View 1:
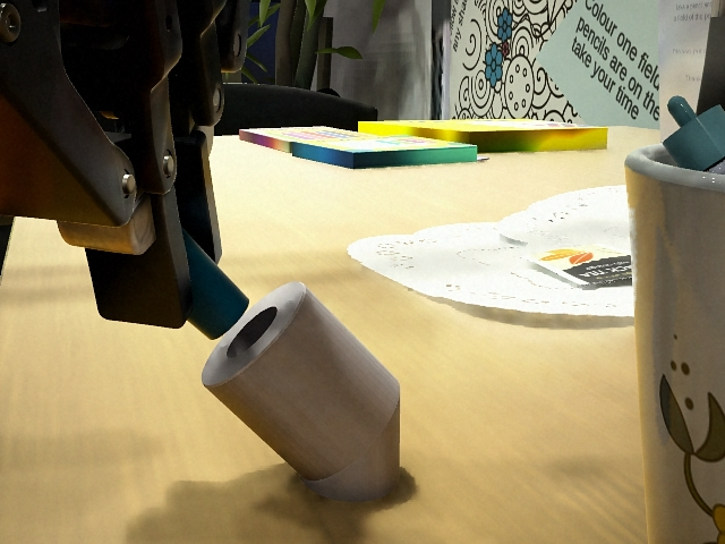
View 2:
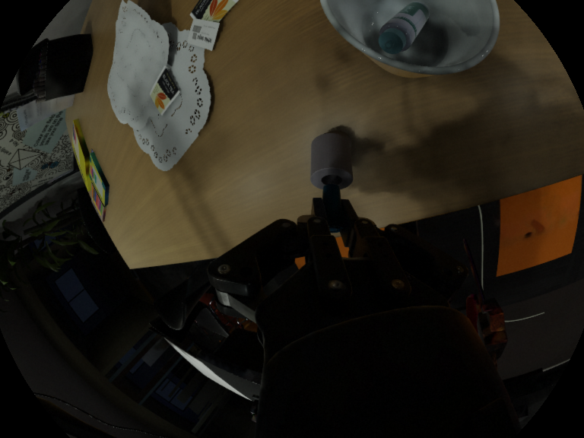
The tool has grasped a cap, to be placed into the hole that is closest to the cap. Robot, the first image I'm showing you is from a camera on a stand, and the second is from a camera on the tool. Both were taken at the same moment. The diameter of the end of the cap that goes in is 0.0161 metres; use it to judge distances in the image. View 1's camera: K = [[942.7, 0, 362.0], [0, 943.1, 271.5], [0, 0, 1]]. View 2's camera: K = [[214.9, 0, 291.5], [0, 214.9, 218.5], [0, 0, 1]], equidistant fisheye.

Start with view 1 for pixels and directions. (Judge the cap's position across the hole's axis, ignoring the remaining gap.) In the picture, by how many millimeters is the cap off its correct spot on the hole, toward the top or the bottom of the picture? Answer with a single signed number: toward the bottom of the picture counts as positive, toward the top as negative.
+2 mm
